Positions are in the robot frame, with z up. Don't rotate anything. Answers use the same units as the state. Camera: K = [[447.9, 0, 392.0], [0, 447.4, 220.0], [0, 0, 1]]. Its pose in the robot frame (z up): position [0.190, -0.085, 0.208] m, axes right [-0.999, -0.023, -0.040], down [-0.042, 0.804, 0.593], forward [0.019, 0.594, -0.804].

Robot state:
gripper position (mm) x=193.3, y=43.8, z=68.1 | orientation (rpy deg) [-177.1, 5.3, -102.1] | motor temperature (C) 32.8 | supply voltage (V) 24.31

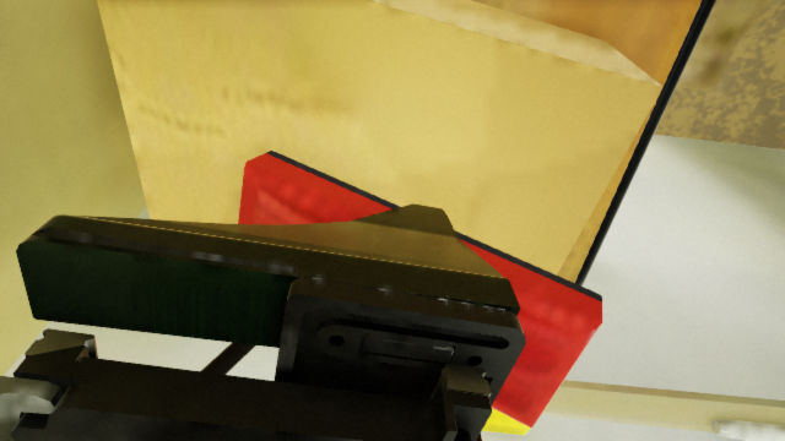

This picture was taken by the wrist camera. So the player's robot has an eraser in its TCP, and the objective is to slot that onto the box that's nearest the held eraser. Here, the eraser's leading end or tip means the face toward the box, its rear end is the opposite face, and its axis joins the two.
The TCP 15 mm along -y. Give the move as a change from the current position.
x=0.0, y=-15.0, z=0.0
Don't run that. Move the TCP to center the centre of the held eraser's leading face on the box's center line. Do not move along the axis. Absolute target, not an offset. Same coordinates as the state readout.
x=216.4, y=29.9, z=68.1
